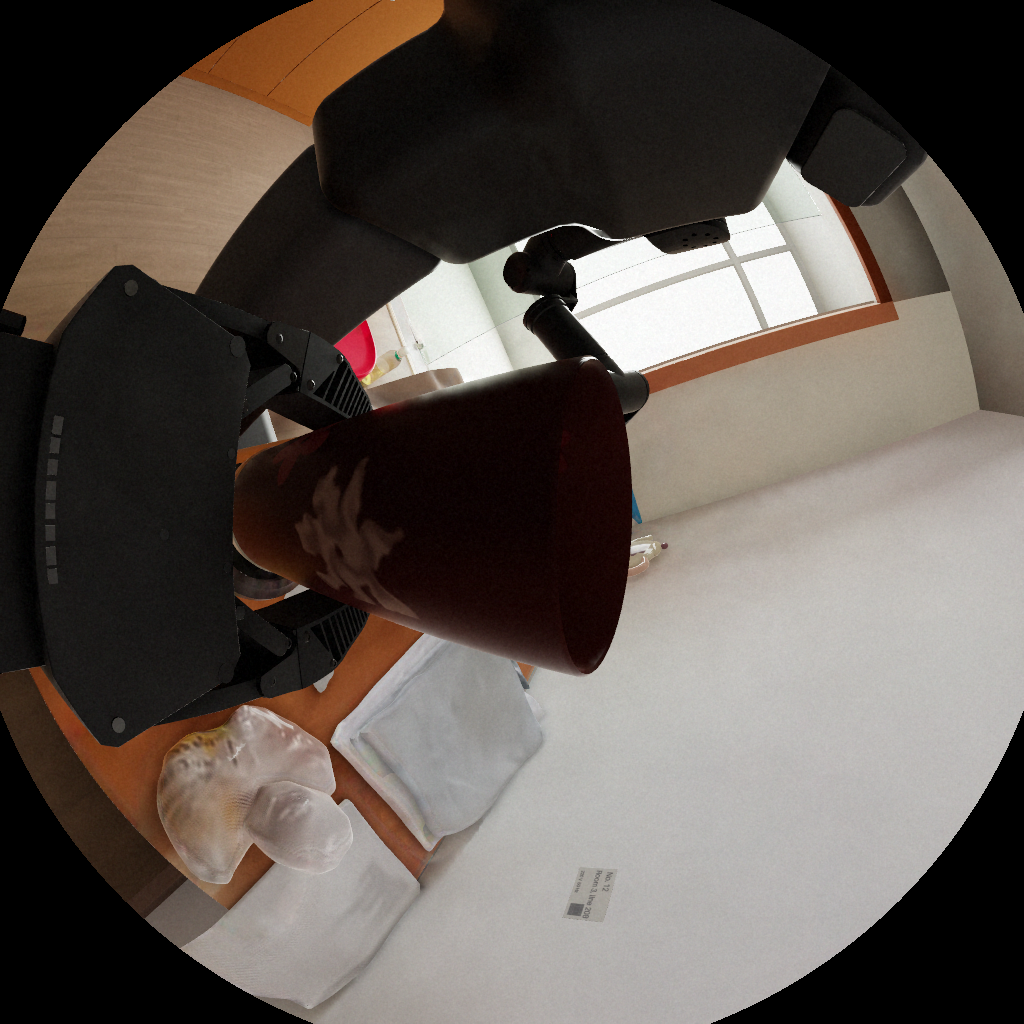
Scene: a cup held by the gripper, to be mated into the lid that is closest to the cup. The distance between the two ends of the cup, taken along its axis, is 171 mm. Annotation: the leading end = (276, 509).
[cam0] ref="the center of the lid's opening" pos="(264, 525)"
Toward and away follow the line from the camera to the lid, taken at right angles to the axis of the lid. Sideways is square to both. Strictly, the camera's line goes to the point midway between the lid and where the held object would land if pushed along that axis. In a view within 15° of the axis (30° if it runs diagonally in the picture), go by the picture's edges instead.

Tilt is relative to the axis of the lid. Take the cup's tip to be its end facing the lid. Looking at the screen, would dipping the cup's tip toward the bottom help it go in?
Yes
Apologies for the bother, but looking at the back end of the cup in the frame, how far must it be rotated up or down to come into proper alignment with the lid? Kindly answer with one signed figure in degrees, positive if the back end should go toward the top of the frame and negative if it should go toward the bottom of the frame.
+15°
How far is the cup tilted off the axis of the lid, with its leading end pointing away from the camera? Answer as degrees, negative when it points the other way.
8
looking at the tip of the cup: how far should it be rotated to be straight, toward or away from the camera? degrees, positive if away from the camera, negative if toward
-8°
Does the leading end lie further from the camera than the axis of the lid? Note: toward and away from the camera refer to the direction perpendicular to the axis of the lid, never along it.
No
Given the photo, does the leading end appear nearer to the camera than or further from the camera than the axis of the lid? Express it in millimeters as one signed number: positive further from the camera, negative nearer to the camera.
-10.4
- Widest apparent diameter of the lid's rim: 110 px
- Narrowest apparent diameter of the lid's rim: 90 px
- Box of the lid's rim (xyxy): [214, 472, 309, 581]
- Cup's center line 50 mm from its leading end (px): (326, 510)
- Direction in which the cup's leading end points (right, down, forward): [-0.89, -0.02, 0.45]
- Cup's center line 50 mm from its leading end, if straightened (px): (325, 477)
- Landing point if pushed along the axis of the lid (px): (249, 527)
